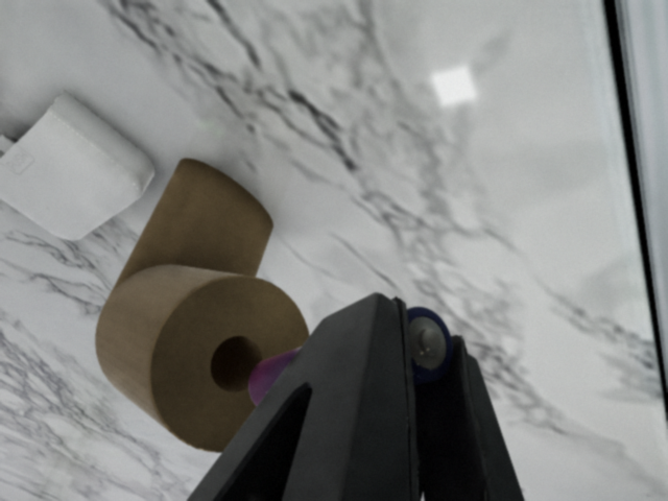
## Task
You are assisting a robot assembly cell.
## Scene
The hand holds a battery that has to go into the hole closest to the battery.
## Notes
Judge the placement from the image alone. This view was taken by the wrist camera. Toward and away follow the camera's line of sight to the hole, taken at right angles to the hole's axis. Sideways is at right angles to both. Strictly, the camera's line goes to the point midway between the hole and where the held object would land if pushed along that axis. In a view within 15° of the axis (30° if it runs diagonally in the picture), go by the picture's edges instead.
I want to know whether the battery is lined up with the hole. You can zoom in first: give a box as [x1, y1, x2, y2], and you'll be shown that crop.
[160, 270, 350, 460]
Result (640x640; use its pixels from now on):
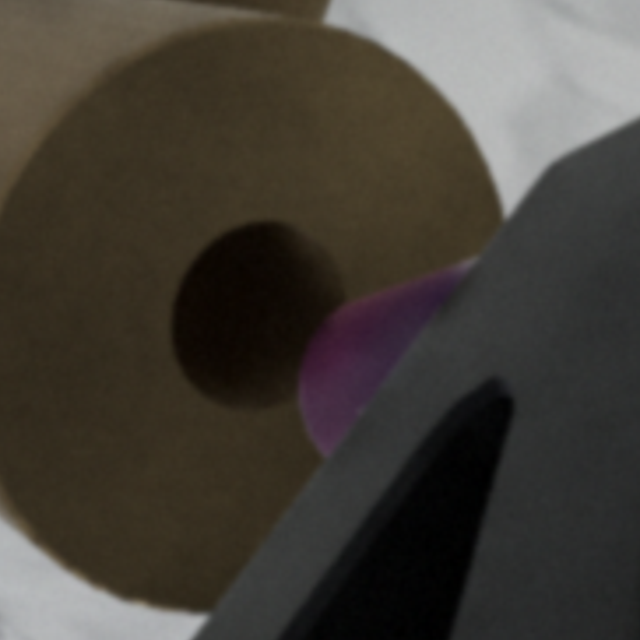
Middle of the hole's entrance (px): (260,315)
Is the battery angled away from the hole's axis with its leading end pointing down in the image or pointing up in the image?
Down
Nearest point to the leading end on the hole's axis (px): (406,378)
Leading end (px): (374,392)
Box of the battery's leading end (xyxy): [291, 300, 454, 487]
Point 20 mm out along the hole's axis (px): (413,381)
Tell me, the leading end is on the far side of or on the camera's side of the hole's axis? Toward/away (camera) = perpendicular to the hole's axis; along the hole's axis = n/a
Camera's side
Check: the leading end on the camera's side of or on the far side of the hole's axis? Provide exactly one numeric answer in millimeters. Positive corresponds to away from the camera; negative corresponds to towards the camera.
-2
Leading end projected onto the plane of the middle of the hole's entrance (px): (231,327)
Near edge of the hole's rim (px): (181,280)
